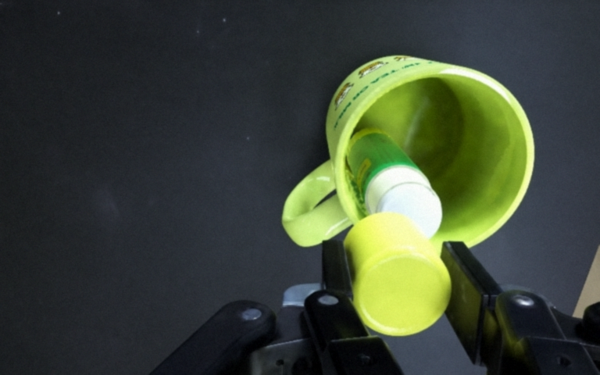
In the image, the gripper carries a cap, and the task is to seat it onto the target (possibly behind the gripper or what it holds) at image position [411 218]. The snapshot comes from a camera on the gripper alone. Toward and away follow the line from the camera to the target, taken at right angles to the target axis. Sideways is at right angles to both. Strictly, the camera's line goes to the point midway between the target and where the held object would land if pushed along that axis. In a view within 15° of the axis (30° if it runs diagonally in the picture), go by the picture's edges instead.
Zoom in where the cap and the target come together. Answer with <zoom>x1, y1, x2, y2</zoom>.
<zoom>290, 130, 510, 350</zoom>
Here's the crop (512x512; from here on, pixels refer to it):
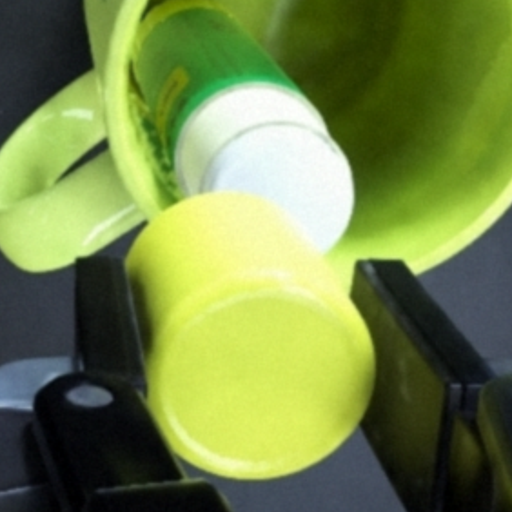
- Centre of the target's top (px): [281, 205]
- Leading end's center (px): [221, 286]
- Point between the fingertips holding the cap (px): [231, 318]
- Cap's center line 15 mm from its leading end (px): [239, 330]
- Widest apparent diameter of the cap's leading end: 203 px
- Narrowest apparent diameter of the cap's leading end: 183 px
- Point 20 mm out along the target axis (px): [310, 253]
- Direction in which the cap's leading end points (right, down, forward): [-0.01, -0.29, 0.96]
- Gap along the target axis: 22.8 mm
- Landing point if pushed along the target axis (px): [198, 228]
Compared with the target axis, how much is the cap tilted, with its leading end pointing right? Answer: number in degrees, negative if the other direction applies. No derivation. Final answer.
-1
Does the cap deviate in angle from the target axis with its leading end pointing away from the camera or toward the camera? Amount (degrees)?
1° away
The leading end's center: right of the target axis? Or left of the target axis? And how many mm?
14.3 mm left
